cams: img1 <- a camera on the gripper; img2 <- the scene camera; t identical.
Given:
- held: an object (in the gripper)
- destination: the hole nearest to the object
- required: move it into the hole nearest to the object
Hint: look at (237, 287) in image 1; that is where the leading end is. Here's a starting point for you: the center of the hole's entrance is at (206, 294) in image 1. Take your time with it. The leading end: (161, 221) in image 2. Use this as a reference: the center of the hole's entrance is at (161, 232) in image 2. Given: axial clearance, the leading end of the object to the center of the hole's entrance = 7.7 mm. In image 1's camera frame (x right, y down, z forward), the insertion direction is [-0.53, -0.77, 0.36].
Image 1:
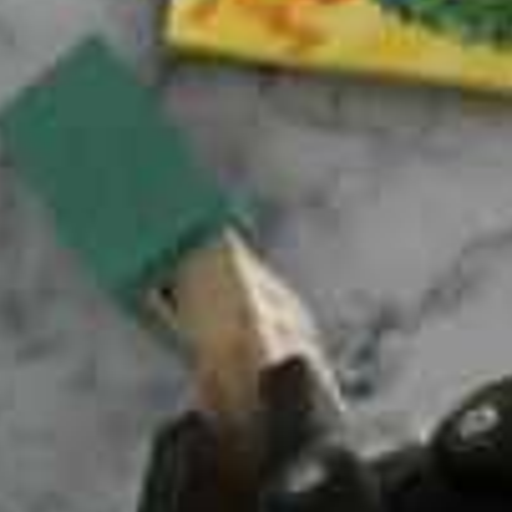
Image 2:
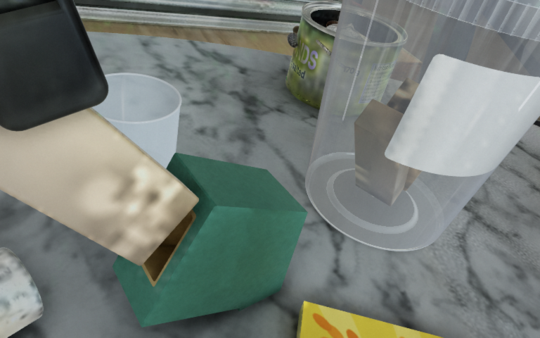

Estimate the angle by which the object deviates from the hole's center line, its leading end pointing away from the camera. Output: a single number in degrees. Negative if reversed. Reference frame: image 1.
24
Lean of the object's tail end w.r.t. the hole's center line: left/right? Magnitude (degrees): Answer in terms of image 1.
Left, 13°
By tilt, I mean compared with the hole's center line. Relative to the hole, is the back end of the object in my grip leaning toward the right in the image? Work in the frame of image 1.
No
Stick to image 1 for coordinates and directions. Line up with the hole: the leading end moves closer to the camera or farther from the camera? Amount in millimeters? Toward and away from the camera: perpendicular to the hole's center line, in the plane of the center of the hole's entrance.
Farther, 9.4 mm
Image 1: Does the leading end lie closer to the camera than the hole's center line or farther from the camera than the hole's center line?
Closer
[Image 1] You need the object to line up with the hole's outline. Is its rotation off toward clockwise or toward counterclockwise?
It's off toward counterclockwise.
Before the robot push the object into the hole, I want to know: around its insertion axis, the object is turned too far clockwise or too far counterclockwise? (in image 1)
Too far counterclockwise
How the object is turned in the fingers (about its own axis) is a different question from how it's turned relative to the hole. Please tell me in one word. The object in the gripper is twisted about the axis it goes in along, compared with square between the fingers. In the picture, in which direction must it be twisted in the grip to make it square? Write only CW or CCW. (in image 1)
CW
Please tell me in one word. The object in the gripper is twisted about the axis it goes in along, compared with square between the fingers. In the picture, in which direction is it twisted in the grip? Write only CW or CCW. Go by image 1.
CCW
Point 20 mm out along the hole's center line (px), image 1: (262, 370)
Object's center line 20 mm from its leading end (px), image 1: (260, 360)
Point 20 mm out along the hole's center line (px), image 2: (103, 232)
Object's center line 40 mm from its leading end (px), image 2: (45, 141)
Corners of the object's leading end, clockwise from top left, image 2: (180, 180), (201, 200), (141, 267), (124, 241)
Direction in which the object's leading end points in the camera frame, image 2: [0.49, 0.55, 0.68]
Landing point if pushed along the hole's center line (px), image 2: (182, 222)
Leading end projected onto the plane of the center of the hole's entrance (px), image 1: (214, 257)
